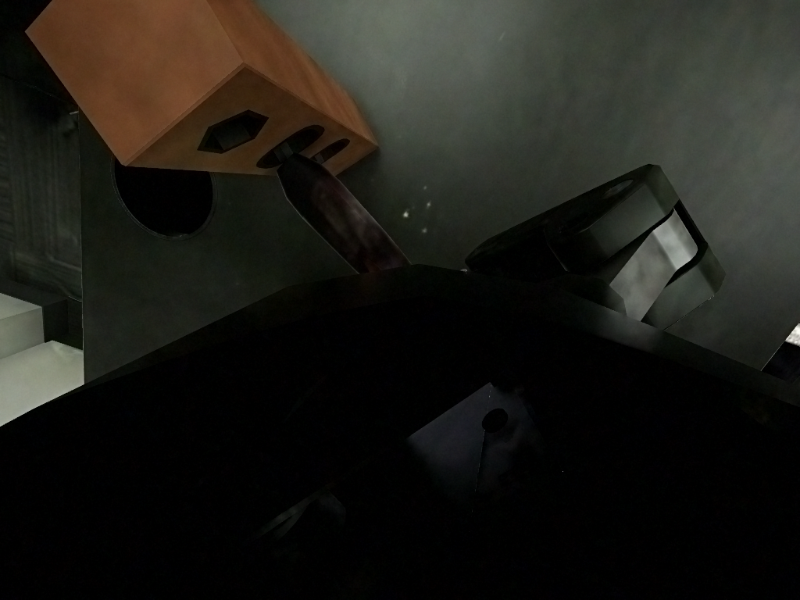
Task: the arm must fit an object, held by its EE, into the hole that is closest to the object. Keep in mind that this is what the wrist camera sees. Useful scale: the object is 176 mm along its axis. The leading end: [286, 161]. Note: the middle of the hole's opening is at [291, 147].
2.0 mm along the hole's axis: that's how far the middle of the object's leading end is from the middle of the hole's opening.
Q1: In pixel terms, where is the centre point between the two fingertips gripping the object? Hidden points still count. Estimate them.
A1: [419, 305]
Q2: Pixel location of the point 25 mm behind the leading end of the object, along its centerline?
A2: [330, 211]
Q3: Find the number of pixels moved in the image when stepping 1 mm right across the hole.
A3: 2.6
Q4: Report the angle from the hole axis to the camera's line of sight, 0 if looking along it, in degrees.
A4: 74
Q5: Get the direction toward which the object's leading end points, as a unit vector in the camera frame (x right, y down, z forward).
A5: [-0.62, -0.69, -0.37]
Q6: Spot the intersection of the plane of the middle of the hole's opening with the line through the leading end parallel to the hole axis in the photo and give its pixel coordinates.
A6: [283, 156]
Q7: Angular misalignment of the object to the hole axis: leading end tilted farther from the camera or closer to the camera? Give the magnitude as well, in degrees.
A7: 8° closer
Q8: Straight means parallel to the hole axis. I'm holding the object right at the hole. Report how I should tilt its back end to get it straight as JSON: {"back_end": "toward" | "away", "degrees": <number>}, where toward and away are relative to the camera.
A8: {"back_end": "toward", "degrees": 8}
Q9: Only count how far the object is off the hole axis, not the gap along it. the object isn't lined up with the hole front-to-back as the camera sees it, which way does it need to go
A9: forward, toward the camera
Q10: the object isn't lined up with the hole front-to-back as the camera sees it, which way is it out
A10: back, away from the camera
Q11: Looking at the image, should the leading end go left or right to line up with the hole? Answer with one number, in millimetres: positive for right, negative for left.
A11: 4.3
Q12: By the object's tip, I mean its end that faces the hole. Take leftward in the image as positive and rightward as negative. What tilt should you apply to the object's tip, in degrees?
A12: -11°
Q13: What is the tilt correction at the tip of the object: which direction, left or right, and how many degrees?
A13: Right, 11°
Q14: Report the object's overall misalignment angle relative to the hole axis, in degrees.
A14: 14
